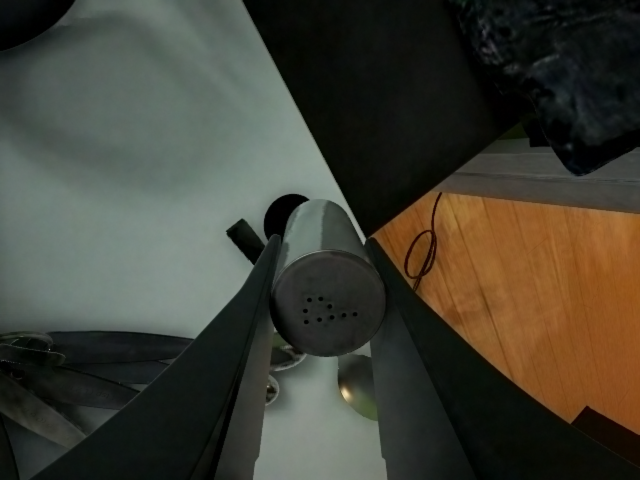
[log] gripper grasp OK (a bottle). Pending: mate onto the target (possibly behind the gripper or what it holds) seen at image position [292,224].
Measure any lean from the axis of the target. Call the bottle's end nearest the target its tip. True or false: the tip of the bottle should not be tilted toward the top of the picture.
True
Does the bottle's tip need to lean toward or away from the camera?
It needs to lean toward the camera.
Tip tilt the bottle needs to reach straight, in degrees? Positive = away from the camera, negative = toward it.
-22°
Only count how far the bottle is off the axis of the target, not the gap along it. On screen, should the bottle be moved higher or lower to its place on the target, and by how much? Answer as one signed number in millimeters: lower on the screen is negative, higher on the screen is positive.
-1.1 mm
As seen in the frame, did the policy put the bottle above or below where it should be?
Above
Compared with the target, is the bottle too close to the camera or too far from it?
Too far
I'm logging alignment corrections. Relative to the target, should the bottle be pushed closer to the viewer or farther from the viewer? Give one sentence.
It should be pushed closer to the viewer.
